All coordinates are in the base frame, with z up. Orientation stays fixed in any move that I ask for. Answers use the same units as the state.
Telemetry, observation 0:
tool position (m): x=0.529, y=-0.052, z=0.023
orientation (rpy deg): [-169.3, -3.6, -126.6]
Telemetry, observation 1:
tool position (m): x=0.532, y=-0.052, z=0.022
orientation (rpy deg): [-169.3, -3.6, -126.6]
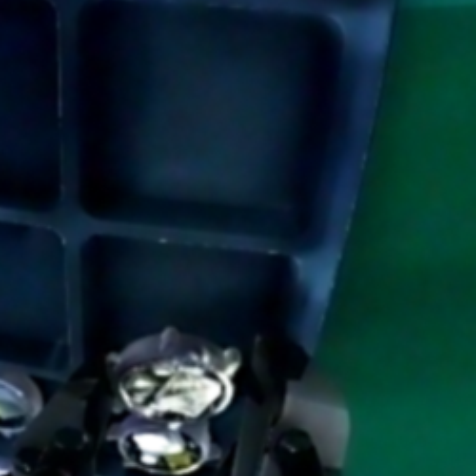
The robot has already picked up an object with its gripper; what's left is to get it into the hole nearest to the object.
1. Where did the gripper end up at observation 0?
x=0.529, y=-0.052, z=0.023

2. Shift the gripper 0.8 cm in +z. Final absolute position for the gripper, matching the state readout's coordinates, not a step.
x=0.532, y=-0.052, z=0.030
